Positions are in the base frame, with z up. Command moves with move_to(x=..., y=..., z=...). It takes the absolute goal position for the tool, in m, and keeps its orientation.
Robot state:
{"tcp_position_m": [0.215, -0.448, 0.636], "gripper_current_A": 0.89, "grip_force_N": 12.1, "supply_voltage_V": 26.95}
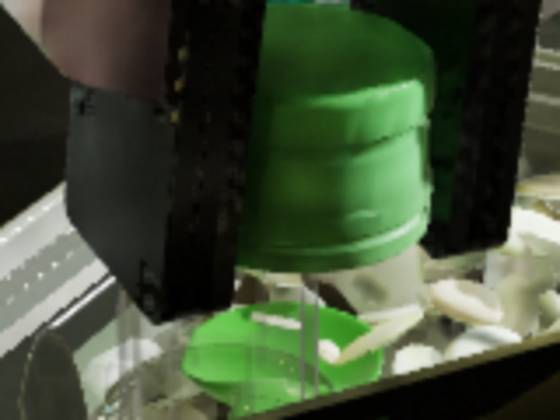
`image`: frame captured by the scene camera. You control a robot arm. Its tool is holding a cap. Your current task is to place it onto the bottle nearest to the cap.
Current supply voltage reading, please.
26.95 V
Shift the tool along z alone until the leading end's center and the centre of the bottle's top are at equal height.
move_to(x=0.215, y=-0.448, z=0.627)
